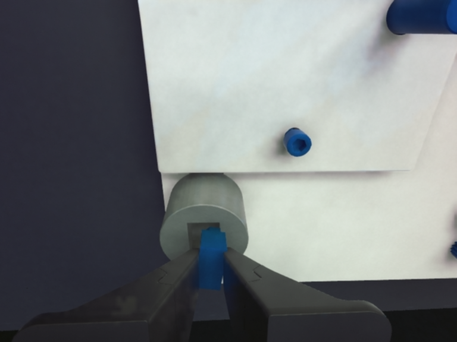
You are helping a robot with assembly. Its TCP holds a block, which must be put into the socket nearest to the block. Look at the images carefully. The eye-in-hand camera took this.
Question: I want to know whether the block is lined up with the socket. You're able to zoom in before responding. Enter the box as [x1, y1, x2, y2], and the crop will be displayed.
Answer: [130, 170, 260, 300]
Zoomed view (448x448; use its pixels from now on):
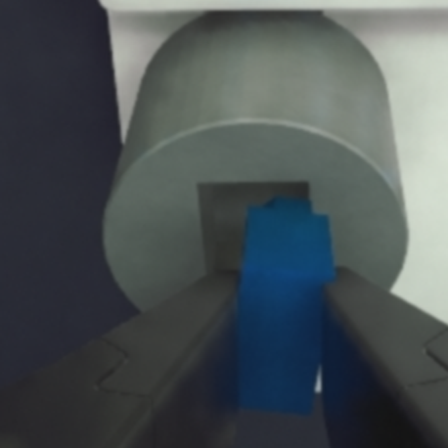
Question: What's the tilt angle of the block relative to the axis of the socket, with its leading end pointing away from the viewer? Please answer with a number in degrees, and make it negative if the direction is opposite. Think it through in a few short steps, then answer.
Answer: If it were straight, the block would be seen about 43° from end-on
It's seen about 28° from end-on
Its tail end leans 43 - 28 = 15° toward the viewer, so its leading end points away from the viewer
Answer: 15
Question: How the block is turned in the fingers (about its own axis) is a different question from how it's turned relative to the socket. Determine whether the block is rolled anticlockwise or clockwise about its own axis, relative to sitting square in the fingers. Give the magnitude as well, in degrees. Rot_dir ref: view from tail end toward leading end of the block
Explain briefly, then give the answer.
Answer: Across its leading end, its midline runs from (254, 242) to (303, 248)
Square in the fingers, that would run from (254, 246) to (304, 245)
So it's rolled about 9° clockwise
Answer: clockwise, 9°
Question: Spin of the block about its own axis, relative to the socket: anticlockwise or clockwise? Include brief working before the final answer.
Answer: Across its leading end, its midline runs from (254, 242) to (303, 248)
Matched to the socket, that would run from (254, 246) to (304, 244)
So it's rolled about 10° clockwise
Answer: clockwise
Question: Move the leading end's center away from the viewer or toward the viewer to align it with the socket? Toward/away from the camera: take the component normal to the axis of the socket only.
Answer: away
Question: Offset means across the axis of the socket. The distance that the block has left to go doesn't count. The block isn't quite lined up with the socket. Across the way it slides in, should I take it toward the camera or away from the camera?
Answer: away
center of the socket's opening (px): (256, 246)
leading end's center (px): (279, 245)
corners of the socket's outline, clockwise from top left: (197, 183), (310, 180), (311, 304), (207, 306)
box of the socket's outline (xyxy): [197, 180, 311, 306]
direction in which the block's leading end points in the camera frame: [-0.06, -0.23, 0.97]
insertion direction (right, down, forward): [-0.04, -0.47, 0.88]
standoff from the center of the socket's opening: 2.7 mm
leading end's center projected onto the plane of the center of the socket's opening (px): (279, 234)
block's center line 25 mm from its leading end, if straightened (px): (275, 375)
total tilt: 15°
